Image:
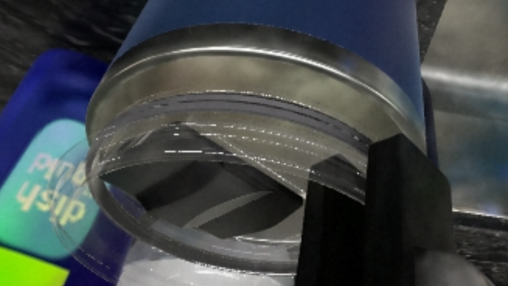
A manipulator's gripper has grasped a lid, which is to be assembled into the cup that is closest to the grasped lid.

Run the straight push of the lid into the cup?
Not yet. Shift the lid 3.6 mm closer to the camera. Then slide it straight in.
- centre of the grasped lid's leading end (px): (253, 187)
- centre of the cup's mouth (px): (258, 170)
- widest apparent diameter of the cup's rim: 321 px
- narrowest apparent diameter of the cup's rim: 176 px
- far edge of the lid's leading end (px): (239, 251)
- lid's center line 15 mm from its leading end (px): (241, 241)
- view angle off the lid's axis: 60°
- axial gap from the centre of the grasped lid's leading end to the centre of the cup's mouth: 2.8 mm
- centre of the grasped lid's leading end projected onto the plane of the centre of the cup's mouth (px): (256, 177)
